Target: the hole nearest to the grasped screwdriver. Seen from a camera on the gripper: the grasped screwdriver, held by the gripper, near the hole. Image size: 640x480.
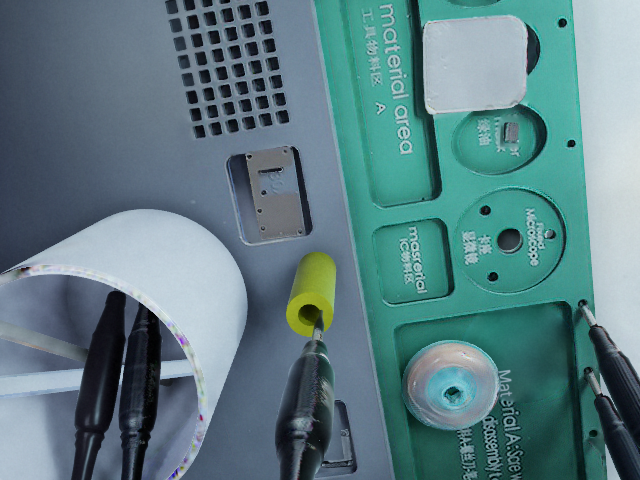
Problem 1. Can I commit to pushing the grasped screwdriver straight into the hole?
Not yet. Swing the grasped screwdriver's tail end 2 degrees farther from the camera, pivoting on its leading end. Shift the grasped screwdriver 4 mm left and 3 mm farther from the camera. Then guide it straight in.
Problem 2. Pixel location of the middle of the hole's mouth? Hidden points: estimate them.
[309, 315]
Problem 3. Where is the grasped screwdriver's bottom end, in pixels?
[321, 310]
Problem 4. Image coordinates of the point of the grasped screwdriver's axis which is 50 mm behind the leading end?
[312, 372]
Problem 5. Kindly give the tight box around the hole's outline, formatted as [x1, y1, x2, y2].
[297, 304, 321, 325]
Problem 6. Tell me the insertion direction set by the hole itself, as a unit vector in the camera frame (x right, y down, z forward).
[0.04, -0.25, 0.97]
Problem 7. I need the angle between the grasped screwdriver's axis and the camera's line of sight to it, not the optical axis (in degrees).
19 degrees
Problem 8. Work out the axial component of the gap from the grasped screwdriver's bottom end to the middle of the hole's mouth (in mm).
1 mm
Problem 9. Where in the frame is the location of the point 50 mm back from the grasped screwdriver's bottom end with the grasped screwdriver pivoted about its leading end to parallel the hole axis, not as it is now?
[313, 379]
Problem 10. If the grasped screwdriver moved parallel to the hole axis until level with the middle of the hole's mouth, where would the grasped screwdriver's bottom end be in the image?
[321, 308]
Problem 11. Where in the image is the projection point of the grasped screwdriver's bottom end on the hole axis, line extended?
[309, 316]
